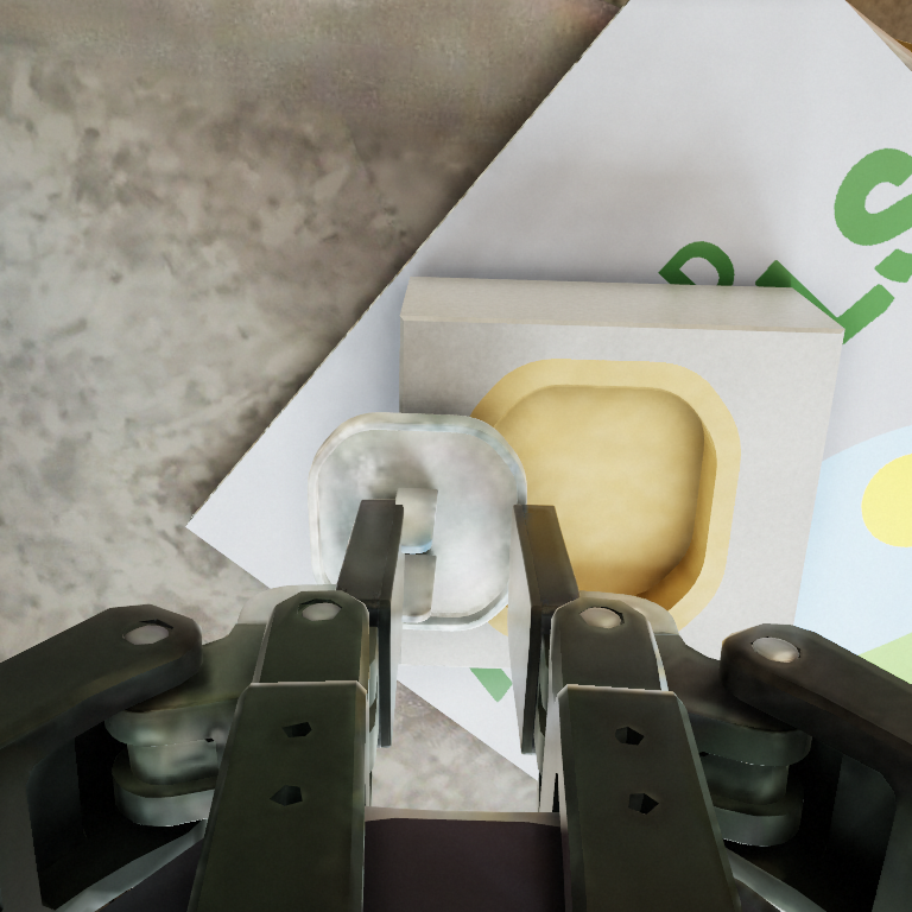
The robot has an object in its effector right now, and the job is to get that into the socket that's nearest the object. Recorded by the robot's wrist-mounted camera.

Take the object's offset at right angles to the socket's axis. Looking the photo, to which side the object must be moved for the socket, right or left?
Right

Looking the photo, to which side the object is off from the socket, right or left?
Left

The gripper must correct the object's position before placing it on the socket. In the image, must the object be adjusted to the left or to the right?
To the right

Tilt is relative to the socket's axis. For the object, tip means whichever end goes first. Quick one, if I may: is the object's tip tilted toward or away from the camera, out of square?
Toward

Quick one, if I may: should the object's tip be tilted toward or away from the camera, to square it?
Away

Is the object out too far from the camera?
No

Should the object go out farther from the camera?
Yes

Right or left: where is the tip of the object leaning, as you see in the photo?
right

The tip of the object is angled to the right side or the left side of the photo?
It is angled to the right side.
